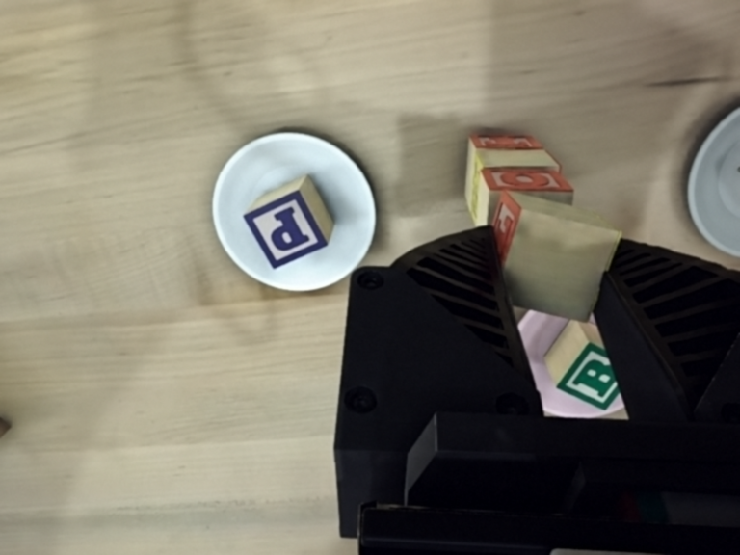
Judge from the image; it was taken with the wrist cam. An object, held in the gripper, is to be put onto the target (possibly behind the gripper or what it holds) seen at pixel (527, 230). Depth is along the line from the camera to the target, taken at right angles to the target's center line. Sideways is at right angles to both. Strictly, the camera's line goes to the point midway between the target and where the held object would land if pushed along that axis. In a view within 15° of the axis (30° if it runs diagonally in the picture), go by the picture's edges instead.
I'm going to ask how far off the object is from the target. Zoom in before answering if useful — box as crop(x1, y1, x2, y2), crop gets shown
crop(430, 150, 600, 320)
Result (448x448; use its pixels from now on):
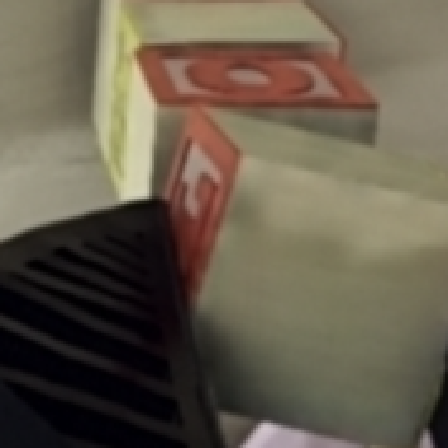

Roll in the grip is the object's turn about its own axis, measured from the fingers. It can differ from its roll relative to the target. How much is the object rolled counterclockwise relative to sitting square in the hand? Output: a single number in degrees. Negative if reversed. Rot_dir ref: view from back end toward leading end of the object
-11.5

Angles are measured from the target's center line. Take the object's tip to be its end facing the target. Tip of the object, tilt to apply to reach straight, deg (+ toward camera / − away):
3.6°

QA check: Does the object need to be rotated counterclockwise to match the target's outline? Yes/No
Yes

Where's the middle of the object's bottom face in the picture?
(273, 241)

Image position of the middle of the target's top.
(255, 211)

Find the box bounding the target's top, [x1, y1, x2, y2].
[137, 98, 382, 320]

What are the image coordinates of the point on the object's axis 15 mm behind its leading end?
(299, 274)

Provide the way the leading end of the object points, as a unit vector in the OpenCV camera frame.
[0.04, -0.31, 0.95]

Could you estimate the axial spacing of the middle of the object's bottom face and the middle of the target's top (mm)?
11.8

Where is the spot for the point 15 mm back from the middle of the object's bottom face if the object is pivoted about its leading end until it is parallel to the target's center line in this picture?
(296, 284)

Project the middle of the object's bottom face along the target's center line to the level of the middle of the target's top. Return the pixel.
(256, 211)
